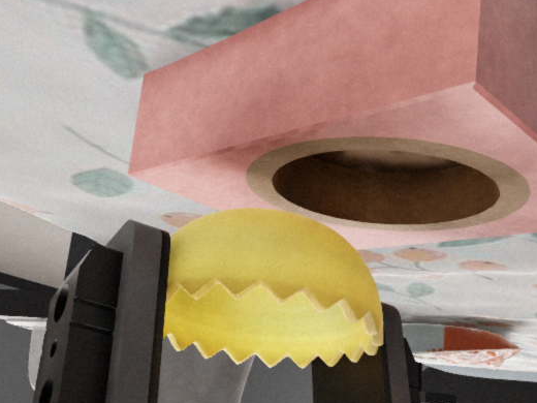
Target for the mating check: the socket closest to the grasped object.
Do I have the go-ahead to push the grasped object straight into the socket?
No. Swing the grasped object's back end 9 degrees farther from the camera, pivoting on its leading end. Move the grasped object 22.5 mm right and 5.5 mm farther from the camera. Then push it straight in.
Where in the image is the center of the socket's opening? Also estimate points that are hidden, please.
(382, 192)
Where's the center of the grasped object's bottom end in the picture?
(266, 234)
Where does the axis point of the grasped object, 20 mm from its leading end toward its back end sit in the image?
(256, 330)
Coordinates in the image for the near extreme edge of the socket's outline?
(396, 150)
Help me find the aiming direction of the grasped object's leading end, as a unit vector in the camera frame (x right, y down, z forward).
[0.10, -0.93, 0.35]
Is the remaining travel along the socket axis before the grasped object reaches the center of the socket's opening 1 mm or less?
no
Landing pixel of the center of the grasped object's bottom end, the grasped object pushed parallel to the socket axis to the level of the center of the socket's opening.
(273, 173)
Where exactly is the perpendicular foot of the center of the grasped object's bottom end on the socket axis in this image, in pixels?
(377, 251)
